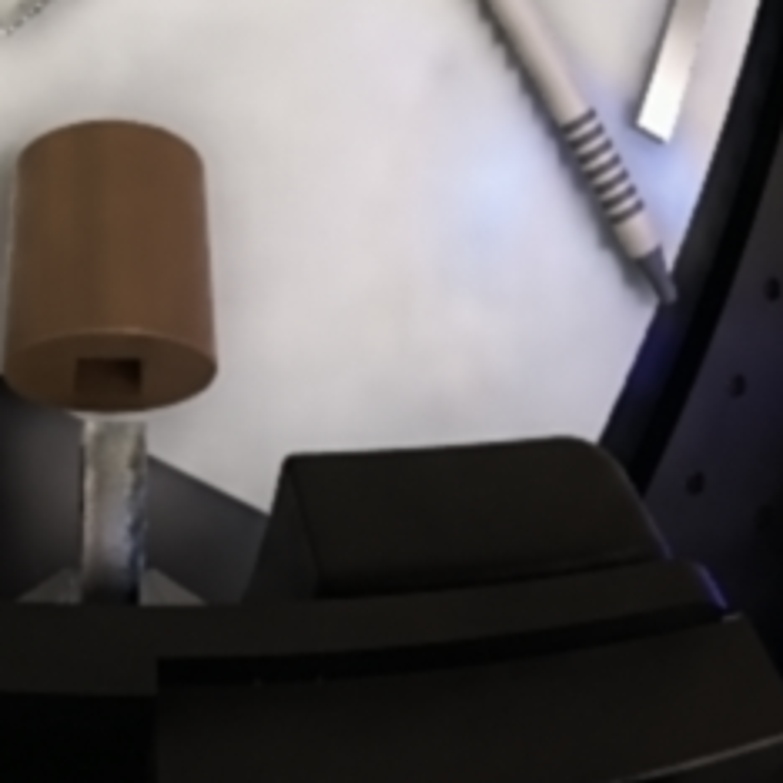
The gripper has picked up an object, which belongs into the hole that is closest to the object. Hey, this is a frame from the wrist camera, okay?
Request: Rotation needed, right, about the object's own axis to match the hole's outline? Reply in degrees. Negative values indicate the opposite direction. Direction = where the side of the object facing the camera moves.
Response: 0
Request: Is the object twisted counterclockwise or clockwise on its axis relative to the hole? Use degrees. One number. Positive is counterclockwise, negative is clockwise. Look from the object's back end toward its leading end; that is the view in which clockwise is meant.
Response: 0
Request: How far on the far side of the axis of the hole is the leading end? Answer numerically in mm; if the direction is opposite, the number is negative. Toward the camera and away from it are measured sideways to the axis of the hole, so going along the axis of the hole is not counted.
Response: -1.7
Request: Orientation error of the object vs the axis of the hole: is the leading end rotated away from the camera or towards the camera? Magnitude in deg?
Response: towards, 16°
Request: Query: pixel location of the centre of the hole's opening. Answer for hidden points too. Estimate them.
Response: (109, 376)
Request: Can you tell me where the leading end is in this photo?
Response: (113, 422)
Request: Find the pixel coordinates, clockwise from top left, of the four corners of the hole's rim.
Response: (75, 357), (148, 358), (140, 394), (73, 393)
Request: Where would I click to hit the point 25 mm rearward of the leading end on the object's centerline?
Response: (110, 569)
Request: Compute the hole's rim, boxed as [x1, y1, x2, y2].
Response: [73, 357, 148, 394]
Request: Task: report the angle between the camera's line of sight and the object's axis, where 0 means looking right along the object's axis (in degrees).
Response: 86°
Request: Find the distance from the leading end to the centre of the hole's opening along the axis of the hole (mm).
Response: 9.1 mm
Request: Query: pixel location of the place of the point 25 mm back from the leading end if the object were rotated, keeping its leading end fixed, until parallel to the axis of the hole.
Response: (113, 567)
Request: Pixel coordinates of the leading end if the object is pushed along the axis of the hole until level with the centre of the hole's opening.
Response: (113, 373)
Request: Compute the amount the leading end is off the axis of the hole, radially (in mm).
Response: 1.8 mm
